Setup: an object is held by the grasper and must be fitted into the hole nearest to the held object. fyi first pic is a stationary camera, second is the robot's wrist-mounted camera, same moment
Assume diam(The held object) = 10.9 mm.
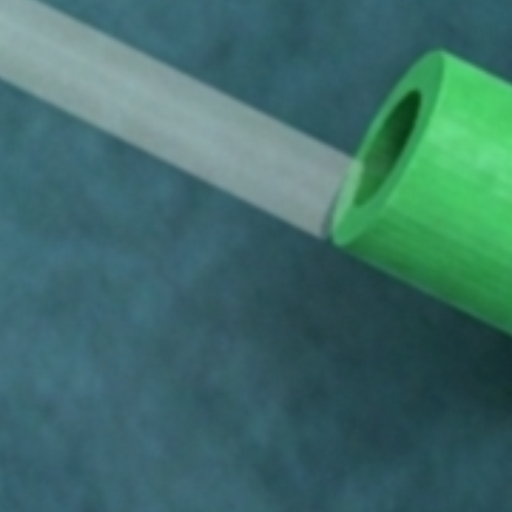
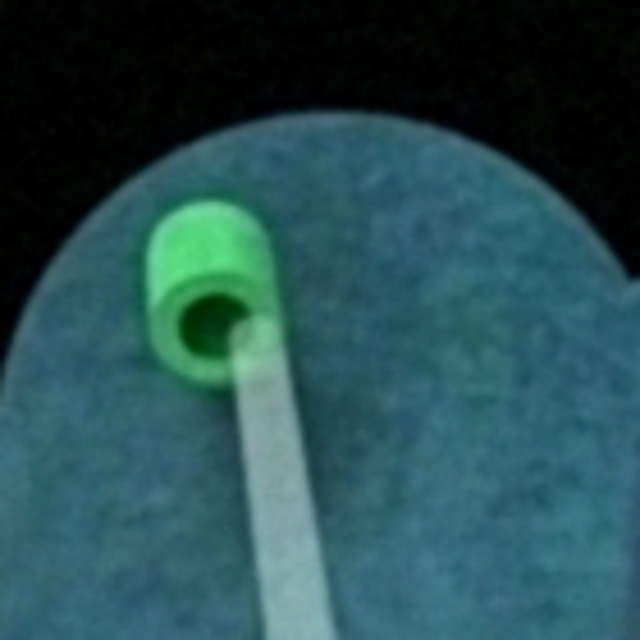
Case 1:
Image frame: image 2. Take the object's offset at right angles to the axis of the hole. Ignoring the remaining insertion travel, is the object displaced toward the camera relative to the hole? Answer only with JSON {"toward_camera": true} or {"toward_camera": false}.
{"toward_camera": false}
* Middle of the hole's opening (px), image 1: (386, 148)
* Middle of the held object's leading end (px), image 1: (341, 201)
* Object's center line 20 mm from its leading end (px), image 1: (200, 130)
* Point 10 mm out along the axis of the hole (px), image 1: (315, 112)
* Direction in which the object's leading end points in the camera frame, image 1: [0.89, 0.45, 0.02]
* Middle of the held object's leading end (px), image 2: (256, 338)
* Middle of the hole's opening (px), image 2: (216, 327)
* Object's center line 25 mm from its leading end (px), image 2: (266, 408)
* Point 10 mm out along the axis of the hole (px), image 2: (218, 353)
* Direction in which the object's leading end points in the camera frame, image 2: [-0.14, -0.71, 0.69]
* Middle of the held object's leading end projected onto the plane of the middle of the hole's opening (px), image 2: (255, 334)
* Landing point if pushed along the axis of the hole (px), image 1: (352, 206)
